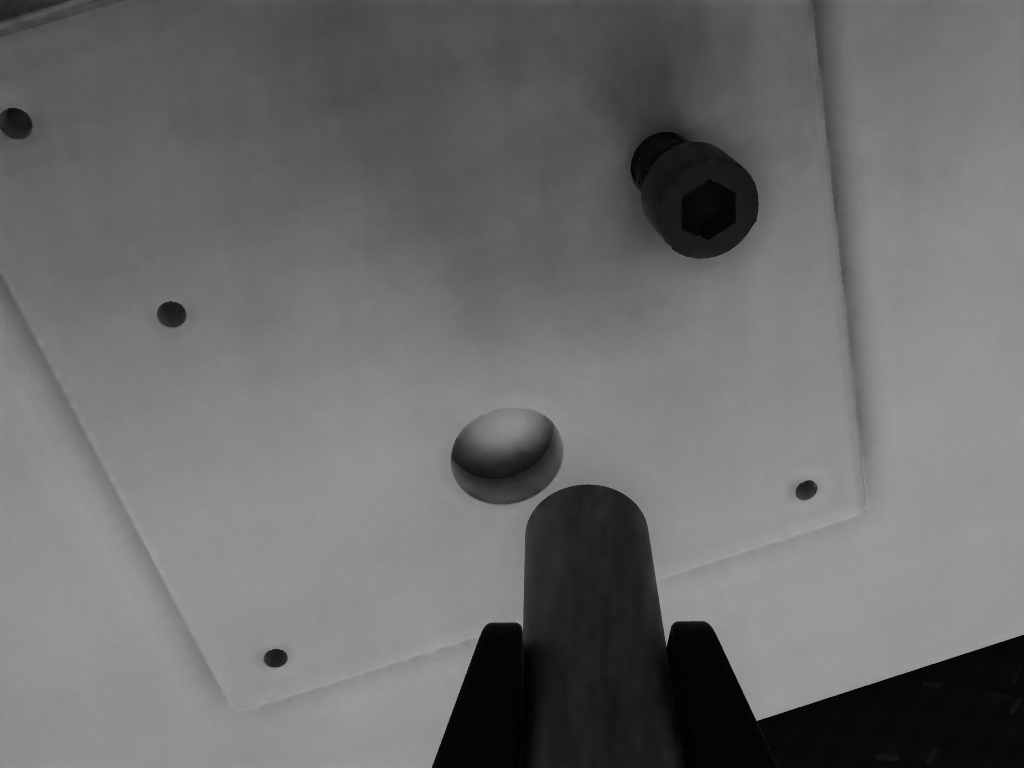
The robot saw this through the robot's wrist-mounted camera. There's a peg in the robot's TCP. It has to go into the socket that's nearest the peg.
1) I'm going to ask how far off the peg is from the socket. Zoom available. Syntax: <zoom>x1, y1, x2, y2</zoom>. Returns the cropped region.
<zoom>300, 148, 920, 768</zoom>
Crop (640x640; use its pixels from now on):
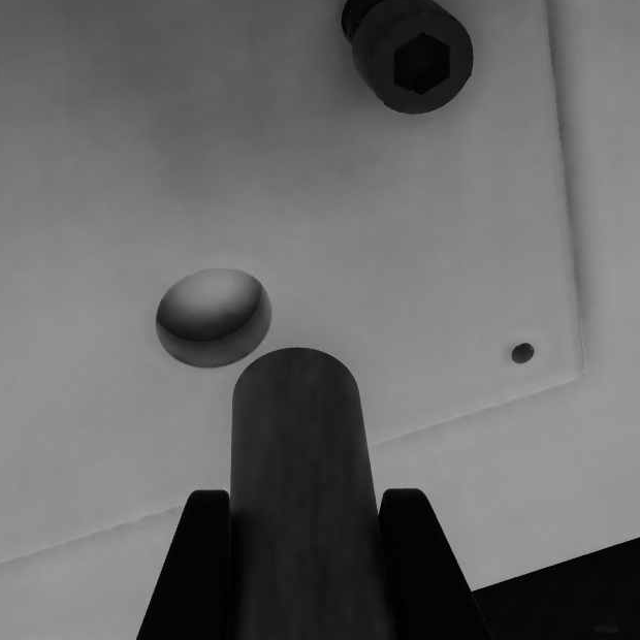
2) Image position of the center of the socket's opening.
(214, 318)
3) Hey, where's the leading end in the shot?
(295, 399)
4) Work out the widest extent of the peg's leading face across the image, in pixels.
127 px
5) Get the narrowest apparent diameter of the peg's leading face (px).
105 px
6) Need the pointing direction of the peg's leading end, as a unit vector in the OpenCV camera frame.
[0.02, -0.44, 0.90]
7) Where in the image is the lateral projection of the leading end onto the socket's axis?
(248, 423)
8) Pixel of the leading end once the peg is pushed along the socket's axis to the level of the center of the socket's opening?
(255, 297)
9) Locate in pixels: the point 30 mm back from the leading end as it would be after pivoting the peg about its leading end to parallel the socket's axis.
(362, 566)
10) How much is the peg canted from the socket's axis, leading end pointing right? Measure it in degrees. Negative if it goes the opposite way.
10.3
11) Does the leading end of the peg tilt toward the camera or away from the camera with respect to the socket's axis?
Away
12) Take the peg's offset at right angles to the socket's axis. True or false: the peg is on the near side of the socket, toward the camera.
True
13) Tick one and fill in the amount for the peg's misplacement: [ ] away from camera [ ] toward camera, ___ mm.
Toward camera, 1.1 mm
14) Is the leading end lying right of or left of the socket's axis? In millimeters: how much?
Right, 6.7 mm
